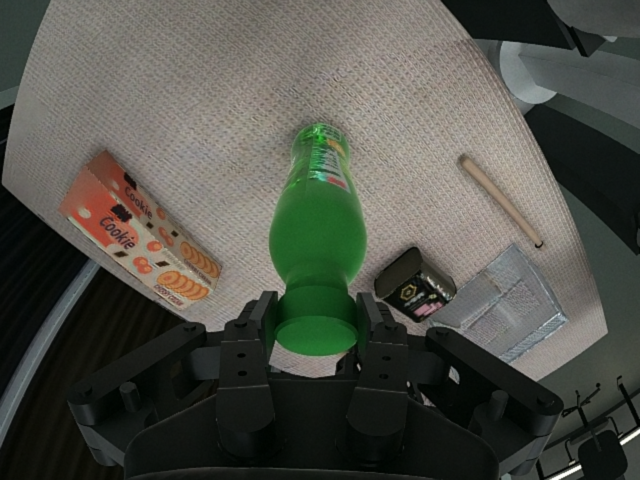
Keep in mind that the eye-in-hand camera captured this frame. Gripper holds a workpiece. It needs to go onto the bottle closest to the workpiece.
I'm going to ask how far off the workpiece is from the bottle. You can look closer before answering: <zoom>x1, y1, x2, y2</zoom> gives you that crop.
<zoom>240, 250, 370, 380</zoom>
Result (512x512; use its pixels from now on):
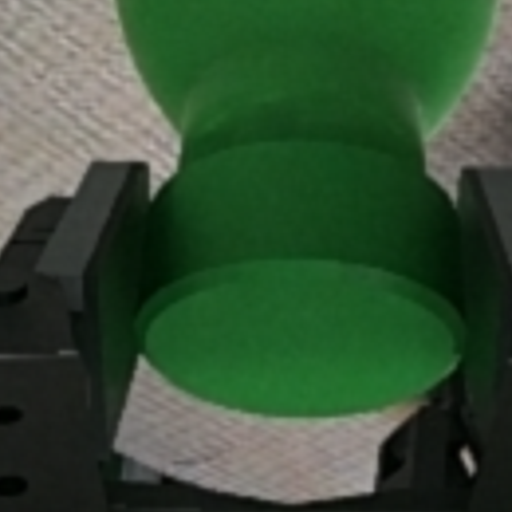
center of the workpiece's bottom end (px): (303, 234)
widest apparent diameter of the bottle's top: 244 px
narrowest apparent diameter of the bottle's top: 170 px
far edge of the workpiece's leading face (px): (300, 310)
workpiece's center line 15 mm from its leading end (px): (300, 337)
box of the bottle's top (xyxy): [179, 103, 423, 273]
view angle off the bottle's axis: 46 deg
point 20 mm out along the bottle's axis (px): (298, 308)
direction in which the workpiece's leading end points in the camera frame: [0.02, -0.71, 0.71]
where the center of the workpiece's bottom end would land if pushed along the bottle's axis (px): (304, 177)
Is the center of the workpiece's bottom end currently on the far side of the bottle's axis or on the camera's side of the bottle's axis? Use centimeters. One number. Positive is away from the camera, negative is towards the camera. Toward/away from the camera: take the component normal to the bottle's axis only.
-0.3
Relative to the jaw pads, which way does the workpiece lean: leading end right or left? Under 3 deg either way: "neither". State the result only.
neither
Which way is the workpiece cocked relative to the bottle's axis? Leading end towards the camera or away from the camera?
towards
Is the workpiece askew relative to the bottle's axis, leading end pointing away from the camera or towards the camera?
towards
